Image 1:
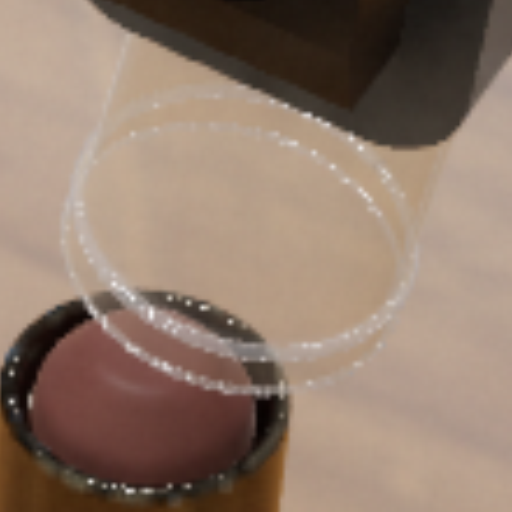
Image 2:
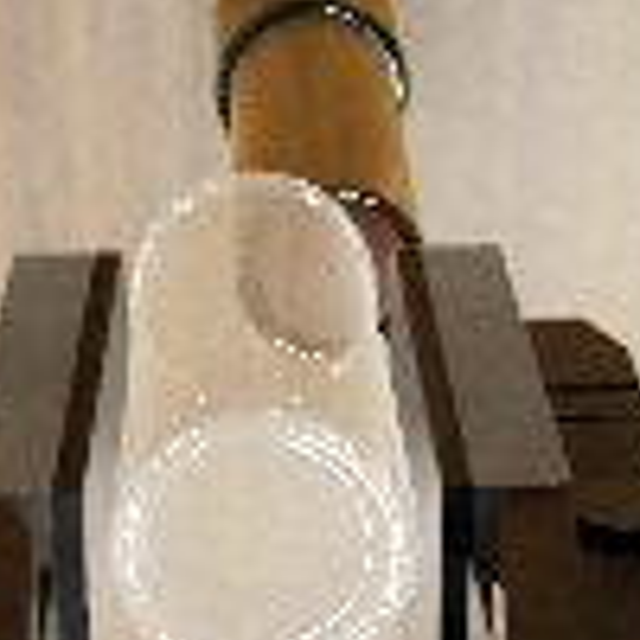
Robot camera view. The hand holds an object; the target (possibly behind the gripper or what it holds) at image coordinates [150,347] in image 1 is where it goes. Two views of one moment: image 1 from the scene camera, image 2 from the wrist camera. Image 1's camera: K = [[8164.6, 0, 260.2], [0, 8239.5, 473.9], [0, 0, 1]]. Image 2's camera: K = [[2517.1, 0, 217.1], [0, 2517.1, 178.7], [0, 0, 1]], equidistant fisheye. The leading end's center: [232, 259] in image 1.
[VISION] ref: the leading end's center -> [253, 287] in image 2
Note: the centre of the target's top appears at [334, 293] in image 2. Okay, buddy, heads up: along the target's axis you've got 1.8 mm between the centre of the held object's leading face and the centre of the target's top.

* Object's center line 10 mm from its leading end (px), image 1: [276, 128]
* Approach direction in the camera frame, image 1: [-0.08, 0.70, 0.71]
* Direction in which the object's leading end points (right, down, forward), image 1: [-0.22, 0.63, 0.75]
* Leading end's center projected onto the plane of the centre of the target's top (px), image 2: [252, 277]
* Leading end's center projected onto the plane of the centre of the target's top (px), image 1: [230, 283]

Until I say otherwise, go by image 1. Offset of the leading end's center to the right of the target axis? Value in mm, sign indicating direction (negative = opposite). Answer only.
3.7

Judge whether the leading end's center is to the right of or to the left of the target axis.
Right

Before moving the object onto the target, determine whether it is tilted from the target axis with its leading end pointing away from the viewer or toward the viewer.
Away

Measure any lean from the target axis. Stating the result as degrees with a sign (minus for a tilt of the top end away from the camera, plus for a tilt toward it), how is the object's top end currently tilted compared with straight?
+3°

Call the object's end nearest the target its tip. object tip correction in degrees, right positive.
9

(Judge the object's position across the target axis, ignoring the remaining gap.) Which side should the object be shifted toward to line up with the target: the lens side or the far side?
the lens side

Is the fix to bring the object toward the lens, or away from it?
Toward the lens, 5.1 mm.

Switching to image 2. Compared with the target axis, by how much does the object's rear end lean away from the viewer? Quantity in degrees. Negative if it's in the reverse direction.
-9
